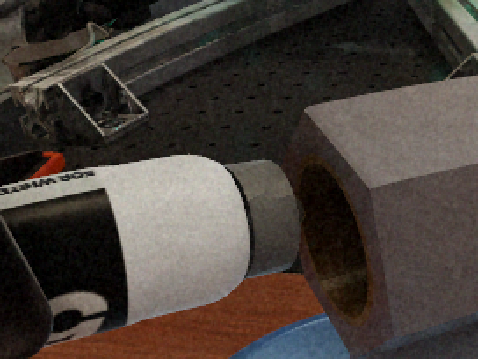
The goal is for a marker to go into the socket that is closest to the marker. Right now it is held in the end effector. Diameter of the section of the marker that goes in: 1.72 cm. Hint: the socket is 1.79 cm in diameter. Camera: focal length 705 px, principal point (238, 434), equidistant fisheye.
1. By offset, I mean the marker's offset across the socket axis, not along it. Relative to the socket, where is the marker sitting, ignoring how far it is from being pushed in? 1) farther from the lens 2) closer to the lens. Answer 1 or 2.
1

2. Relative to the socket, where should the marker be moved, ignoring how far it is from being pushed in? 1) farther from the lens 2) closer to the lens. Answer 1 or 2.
2

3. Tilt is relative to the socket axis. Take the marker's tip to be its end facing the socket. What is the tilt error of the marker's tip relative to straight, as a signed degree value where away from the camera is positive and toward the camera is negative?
+10°

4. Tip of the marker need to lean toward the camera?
Yes

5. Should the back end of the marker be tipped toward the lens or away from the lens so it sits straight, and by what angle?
Away from the lens, 10°

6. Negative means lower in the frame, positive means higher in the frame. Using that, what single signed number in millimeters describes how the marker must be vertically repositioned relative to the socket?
-4.2 mm

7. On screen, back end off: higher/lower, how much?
Higher, 5°
